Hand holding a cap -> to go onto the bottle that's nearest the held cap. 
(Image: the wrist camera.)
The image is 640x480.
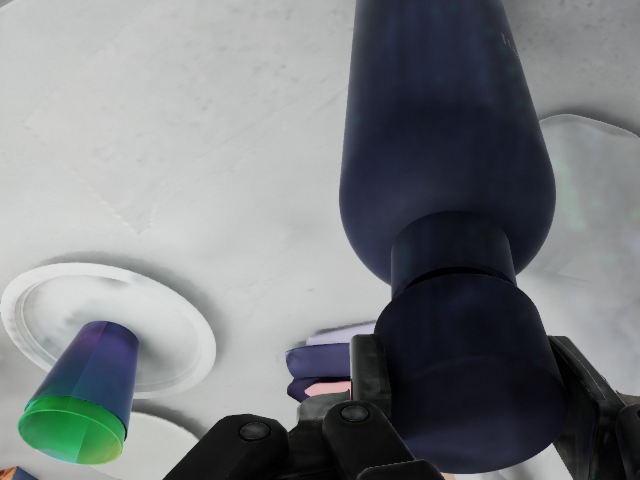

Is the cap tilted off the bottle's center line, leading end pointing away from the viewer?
yes

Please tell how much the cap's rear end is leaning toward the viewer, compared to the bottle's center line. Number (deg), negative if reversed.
4

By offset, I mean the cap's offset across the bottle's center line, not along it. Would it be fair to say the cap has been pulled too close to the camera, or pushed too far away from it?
pulled

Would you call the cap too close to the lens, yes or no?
Yes
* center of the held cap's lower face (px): [455, 333]
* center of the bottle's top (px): [454, 306]
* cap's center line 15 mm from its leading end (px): [464, 379]
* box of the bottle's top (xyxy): [391, 261, 519, 345]
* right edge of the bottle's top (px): [520, 301]
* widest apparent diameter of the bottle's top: 129 px
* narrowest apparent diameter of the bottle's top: 84 px
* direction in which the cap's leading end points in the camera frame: [0.02, -0.62, 0.79]
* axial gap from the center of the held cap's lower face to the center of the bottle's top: 19.1 mm
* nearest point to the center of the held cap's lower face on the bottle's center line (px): [459, 360]
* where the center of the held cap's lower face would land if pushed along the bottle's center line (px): [450, 279]
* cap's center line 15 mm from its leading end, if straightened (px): [460, 382]
